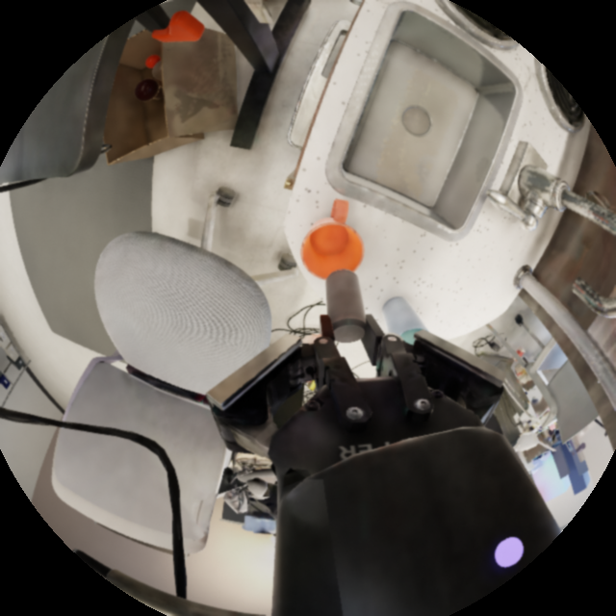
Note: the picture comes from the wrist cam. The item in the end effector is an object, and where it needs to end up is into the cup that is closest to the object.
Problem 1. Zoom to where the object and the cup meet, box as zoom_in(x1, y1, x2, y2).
zoom_in(250, 180, 450, 380)
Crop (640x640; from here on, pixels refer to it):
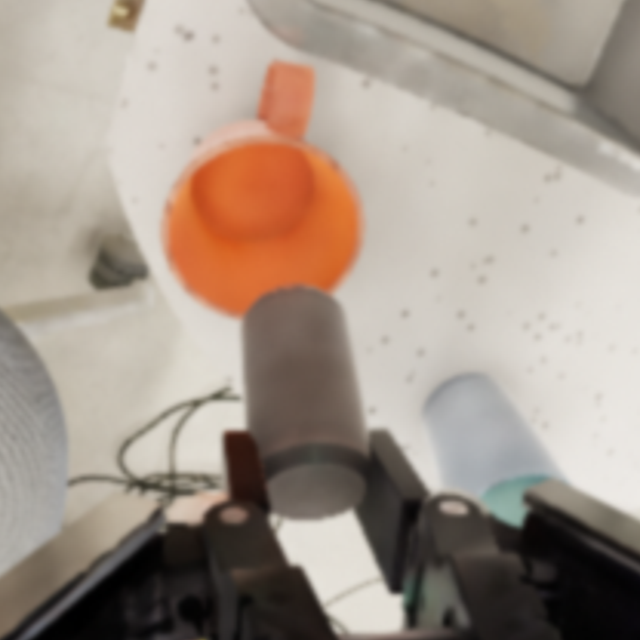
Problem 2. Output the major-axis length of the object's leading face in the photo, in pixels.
95
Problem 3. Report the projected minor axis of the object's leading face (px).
67
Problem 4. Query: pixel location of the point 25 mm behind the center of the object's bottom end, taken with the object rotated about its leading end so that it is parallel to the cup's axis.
(306, 372)
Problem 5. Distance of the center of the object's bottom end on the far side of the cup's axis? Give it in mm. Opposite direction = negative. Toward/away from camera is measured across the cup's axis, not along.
13.2
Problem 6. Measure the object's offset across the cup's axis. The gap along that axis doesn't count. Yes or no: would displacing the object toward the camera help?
Yes
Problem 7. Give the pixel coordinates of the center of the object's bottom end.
(293, 317)
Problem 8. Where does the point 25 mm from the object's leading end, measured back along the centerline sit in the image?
(302, 391)
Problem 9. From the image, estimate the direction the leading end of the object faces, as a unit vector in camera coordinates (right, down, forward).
[0.01, -0.78, 0.62]
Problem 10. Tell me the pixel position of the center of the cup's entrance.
(264, 234)
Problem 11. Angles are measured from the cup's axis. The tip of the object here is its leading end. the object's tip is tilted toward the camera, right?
yes
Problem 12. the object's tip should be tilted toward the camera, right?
no
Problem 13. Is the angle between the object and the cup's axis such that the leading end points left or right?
Right
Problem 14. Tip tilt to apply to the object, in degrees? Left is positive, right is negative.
+5°
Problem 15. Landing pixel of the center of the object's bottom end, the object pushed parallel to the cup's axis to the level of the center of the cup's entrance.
(281, 272)
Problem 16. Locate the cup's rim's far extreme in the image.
(284, 313)
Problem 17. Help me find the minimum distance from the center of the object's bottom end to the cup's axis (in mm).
13.4
